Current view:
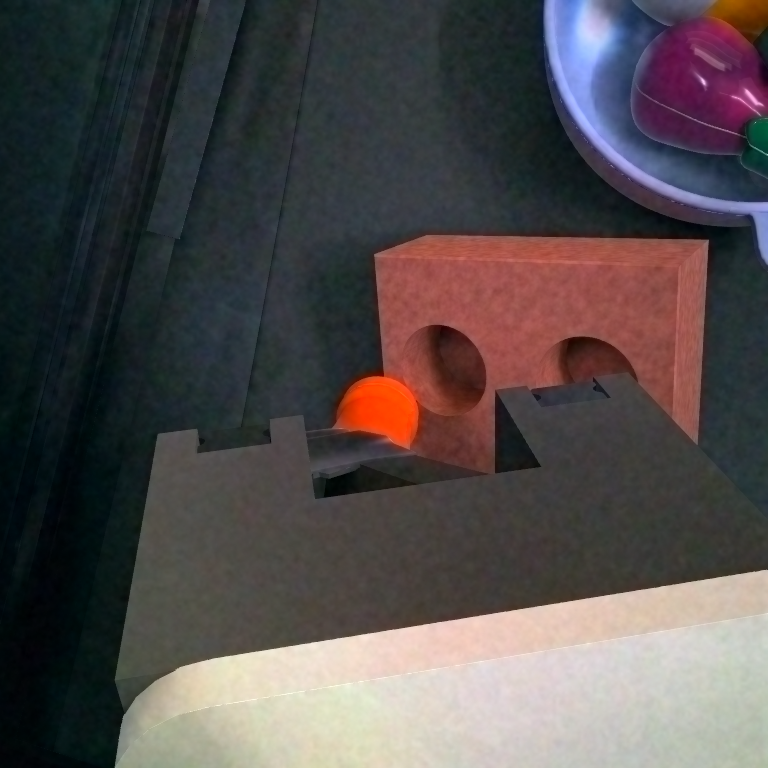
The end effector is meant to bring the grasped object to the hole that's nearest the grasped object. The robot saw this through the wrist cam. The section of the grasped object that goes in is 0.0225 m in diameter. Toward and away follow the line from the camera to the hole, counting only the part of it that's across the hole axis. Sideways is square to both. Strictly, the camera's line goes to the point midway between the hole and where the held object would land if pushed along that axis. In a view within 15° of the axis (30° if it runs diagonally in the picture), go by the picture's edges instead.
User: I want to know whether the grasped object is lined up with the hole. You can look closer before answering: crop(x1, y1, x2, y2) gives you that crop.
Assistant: crop(300, 260, 510, 470)
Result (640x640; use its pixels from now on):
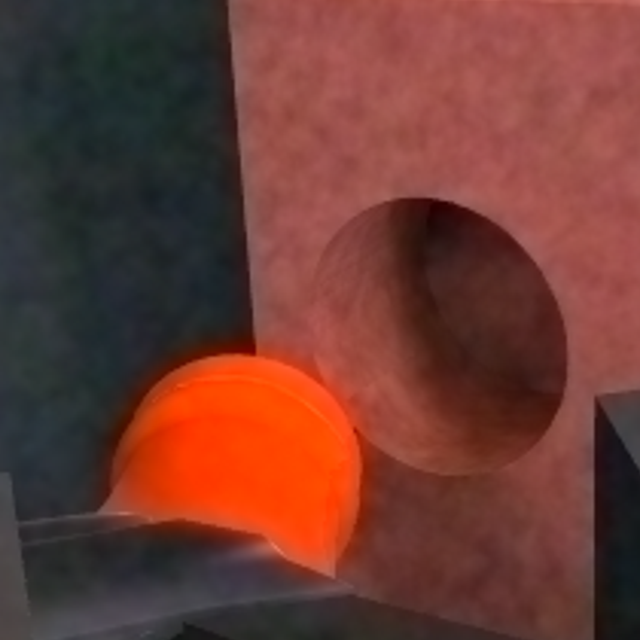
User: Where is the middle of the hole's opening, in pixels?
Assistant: (434, 338)
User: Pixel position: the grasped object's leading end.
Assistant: (245, 455)
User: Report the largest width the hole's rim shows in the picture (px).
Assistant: 292
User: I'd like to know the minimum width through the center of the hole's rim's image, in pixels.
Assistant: 242
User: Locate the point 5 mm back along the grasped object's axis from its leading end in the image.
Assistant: (236, 484)
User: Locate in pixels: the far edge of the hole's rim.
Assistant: (335, 404)
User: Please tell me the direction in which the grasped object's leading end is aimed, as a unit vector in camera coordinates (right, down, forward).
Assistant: [0.15, -0.46, 0.88]
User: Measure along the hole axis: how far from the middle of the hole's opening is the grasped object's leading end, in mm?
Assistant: 36.7 mm
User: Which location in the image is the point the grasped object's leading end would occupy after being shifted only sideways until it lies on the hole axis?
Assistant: (237, 470)
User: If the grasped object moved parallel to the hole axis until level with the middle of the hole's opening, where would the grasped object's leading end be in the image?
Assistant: (442, 325)
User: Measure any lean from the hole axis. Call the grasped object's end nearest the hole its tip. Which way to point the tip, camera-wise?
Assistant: Toward the camera.
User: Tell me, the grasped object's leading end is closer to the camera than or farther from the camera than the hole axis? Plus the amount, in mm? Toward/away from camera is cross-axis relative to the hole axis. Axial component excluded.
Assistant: 1.6 mm closer
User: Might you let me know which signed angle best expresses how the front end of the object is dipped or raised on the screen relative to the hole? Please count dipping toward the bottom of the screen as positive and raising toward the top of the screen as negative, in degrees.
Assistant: -19°
